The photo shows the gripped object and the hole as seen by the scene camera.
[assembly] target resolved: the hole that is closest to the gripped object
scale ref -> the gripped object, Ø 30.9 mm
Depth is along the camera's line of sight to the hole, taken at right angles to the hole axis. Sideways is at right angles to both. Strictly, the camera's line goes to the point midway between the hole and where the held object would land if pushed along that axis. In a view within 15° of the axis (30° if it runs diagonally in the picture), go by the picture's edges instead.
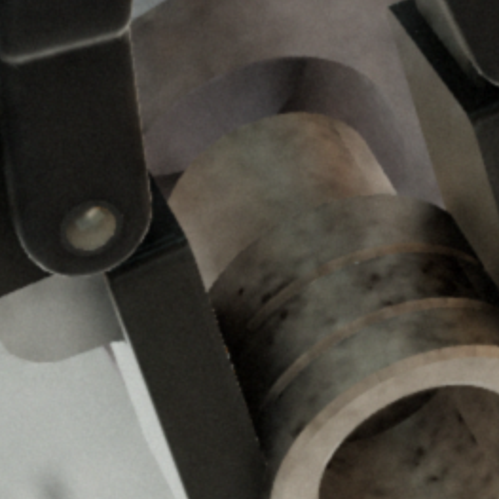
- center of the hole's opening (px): (260, 187)
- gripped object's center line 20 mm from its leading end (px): (339, 324)
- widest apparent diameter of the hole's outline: 312 px
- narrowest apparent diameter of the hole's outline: 231 px
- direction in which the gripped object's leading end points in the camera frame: [-0.33, -0.65, 0.68]
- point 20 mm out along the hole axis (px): (332, 303)
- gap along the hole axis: 2.6 mm
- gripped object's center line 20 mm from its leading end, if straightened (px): (339, 316)
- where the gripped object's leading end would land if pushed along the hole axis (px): (258, 185)
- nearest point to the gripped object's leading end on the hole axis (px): (269, 202)
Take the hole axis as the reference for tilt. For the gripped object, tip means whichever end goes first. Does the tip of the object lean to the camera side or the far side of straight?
It leans to the camera side, by 3°.
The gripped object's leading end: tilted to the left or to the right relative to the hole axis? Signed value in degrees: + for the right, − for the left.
+1
